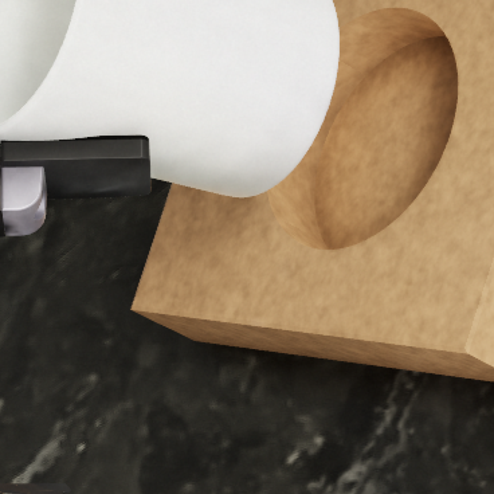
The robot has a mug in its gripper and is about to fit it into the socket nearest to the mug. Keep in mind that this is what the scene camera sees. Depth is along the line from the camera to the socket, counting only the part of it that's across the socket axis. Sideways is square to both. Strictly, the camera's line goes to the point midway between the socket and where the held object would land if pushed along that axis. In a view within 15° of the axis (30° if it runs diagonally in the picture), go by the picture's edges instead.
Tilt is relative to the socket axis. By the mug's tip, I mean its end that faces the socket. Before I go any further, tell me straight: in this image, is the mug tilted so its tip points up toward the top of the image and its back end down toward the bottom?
Yes

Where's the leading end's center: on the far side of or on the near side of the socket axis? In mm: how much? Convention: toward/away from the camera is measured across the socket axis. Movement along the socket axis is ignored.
near side, 0.5 mm

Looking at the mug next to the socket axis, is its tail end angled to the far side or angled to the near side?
far side
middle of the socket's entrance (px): (360, 128)
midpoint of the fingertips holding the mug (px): (170, 36)
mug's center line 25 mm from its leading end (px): (194, 58)
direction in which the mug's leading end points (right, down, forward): [0.78, 0.17, 0.60]

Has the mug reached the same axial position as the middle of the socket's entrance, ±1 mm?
no
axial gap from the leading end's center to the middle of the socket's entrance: 35.6 mm
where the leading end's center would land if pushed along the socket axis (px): (359, 132)
